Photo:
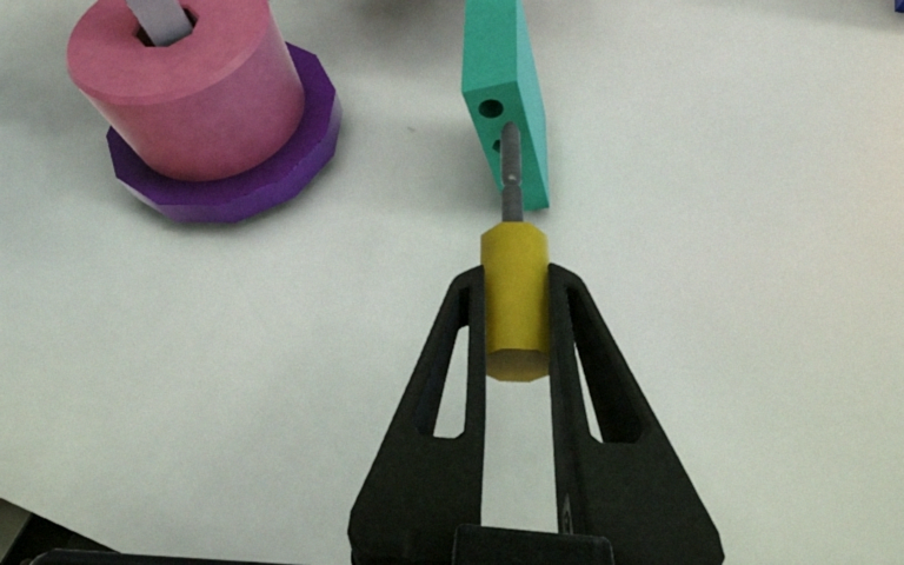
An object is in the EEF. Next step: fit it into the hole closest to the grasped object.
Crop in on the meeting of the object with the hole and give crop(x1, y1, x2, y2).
crop(430, 70, 570, 210)
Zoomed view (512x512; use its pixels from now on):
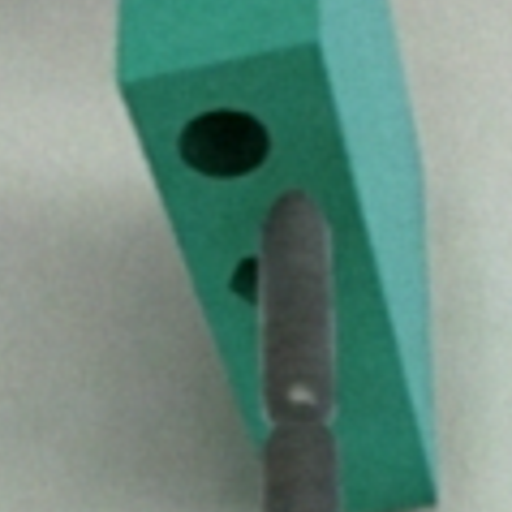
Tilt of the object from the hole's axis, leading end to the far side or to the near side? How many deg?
Far side, 8 deg
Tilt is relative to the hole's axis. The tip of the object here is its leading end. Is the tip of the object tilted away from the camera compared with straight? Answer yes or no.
yes
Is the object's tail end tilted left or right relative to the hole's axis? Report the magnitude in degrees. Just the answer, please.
Right, 1 deg
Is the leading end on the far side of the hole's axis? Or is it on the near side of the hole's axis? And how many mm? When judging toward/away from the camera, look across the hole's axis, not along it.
0 mm
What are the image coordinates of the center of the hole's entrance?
(223, 144)
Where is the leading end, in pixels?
(293, 203)
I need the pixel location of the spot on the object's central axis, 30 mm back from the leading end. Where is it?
(300, 456)
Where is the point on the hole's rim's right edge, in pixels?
(270, 143)
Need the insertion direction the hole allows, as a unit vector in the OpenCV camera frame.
[0.05, -0.89, 0.45]
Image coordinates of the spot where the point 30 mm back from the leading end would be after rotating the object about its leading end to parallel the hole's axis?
(294, 491)
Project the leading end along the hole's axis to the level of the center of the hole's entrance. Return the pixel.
(293, 141)
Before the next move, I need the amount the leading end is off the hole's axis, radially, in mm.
6 mm
